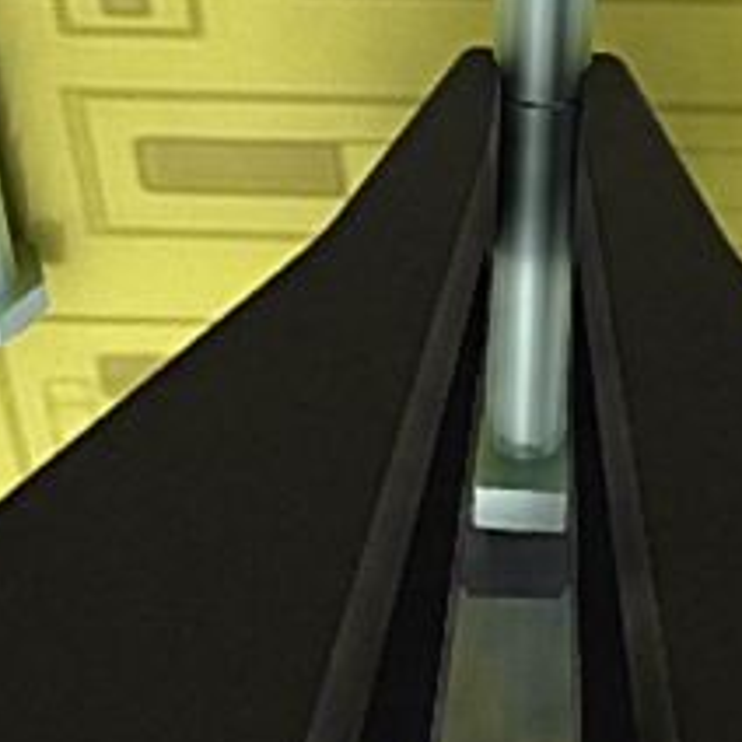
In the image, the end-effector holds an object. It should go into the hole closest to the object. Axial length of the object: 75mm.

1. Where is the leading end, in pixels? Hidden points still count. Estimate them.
[523, 469]
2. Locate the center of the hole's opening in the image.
[518, 520]
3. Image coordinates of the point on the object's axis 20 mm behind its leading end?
[531, 295]
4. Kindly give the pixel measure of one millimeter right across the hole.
11.0
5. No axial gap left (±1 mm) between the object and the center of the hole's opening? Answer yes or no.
No
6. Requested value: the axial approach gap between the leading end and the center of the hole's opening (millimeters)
6.6
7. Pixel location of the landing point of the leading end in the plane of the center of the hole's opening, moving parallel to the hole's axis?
[525, 517]
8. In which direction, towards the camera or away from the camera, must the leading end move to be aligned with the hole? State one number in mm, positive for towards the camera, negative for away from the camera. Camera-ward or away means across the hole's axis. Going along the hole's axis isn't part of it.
0.2
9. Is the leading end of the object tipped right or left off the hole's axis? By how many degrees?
3° left
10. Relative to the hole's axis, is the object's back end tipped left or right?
Right
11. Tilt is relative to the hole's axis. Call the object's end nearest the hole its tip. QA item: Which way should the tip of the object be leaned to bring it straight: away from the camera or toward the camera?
The tip should be leaned 5° away from the camera.
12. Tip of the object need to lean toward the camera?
No
